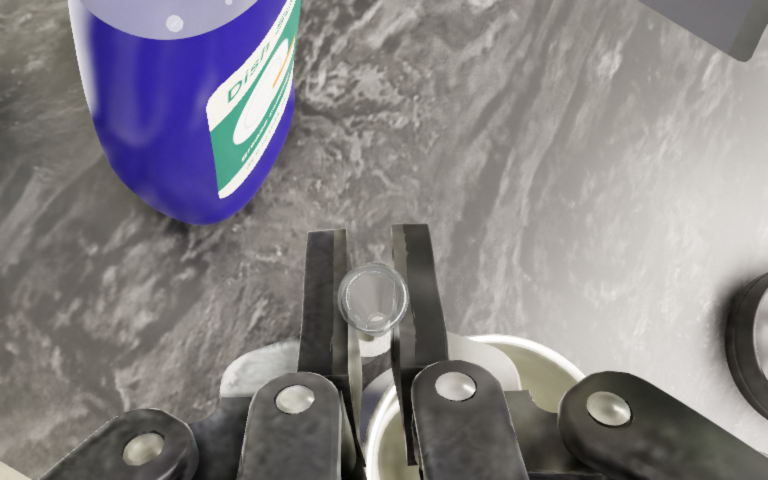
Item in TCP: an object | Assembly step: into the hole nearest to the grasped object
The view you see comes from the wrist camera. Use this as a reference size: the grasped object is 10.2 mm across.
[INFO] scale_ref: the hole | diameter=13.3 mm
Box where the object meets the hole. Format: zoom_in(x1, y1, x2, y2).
zoom_in(310, 270, 410, 370)
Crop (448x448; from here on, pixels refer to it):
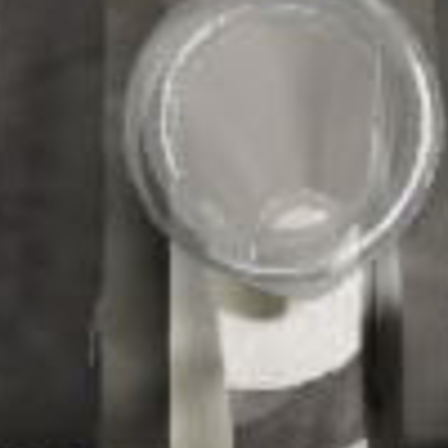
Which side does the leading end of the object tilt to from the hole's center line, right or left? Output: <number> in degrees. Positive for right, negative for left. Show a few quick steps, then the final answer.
Leading end at [303, 244]
50 mm back along its center line: [301, 233]
If it were straight, that would be at [396, 159]
The difference has a component of 93.7 px left
At about 12.74 px/mm, that's 93.7 / 12.74 = 7.4 mm
Its rear end leans asin(7.4 / 50) = 9° that way, so its leading end points right
Answer: +9
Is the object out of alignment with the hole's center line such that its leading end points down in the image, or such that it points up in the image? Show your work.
Leading end at [303, 244]
50 mm back along its center line: [301, 233]
If it were straight, that would be at [396, 159]
The difference has a component of 74.5 px down in the image
At about 12.81 px/mm, that's 74.5 / 12.81 = 5.8 mm
Its rear end leans asin(5.8 / 50) = 7° that way, so its leading end points up in the image
Answer: Up
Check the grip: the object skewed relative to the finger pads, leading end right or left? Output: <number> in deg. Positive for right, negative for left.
-1
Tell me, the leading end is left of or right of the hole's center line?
Right
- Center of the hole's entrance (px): [260, 249]
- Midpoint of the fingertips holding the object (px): [283, 10]
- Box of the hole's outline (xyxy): [188, 178, 330, 321]
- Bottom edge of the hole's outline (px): [259, 322]
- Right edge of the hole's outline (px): [331, 251]
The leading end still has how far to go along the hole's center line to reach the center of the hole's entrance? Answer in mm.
Unclear from nearly end-on: roughly 0 to 17 mm. A side view would settle it.
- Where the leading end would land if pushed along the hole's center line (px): [296, 251]
